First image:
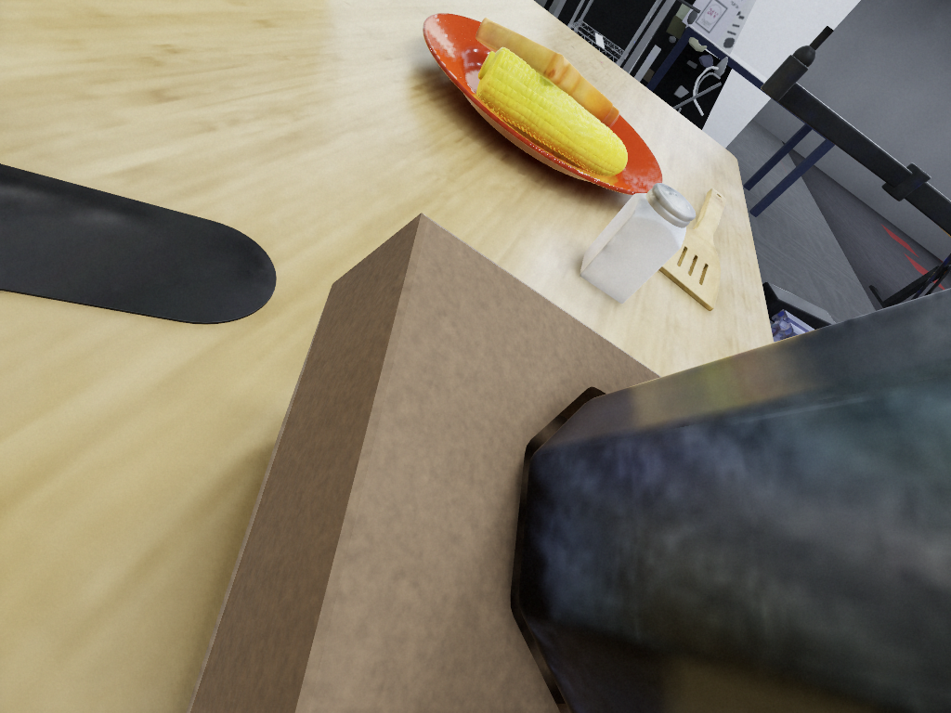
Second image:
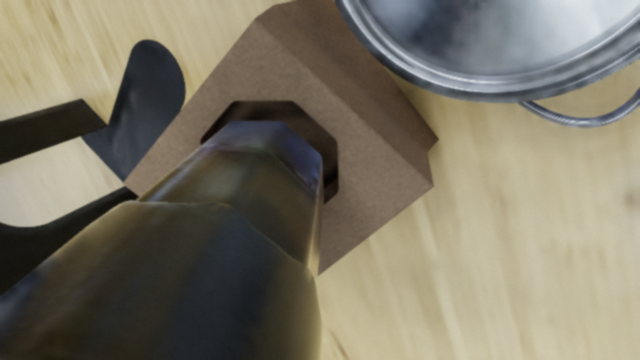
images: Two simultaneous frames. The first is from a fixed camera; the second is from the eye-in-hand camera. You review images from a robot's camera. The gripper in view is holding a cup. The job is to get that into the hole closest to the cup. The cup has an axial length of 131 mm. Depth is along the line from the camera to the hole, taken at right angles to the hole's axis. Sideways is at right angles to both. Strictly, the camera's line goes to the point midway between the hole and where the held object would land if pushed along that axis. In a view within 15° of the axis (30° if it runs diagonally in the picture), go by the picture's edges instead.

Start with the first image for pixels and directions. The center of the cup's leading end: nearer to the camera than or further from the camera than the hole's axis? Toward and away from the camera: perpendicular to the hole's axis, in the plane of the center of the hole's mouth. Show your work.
The first image: leading end at (616, 550), hole at (623, 548)
The second image: leading end at (263, 176), hole at (270, 166)
Let g be the gap along the axis, d the offset away from the first image's camera, and s the offset downward in the first image
s ≈ 0.5 mm
In the first image it looks -1.3 mm out along the axis: 0.85 g + 0.53 d = -1.3
In the second image it looks 5.0 mm out along the axis: 0.5 g - 0.85 d + 0.17 s = 5.0
Solving: g = 1.5 mm, d = -4.9 mm
So: Nearer
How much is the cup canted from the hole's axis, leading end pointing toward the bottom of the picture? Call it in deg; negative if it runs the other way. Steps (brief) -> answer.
Leading end at (616, 550)
30 mm back along its center line: (814, 563)
If it were straight, that would be at (814, 567)
The difference has a component of 4.0 px toward the top of the picture
At about 8.35 px/mm, that's 4.0 / 8.35 = 0.5 mm
Its rear end leans asin(0.5 / 30) = 1° that way, so its leading end points toward the bottom of the picture
So: 1
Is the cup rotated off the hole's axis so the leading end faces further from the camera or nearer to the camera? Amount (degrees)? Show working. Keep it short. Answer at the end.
If it were straight, the cup would be seen about 57° from end-on
It's seen about 58° from end-on
Its rear end leans 58 - 57 = 1° further from the camera, so its leading end points nearer to the camera
So: Nearer, 1°
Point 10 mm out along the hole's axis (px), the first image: (674, 551)
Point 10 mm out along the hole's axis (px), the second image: (264, 177)
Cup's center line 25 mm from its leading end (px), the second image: (248, 206)
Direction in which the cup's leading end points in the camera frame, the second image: [0.13, -0.46, 0.88]
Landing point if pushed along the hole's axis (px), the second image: (264, 174)
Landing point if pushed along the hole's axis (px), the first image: (608, 549)
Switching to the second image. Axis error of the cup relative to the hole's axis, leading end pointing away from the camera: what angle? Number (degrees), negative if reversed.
1
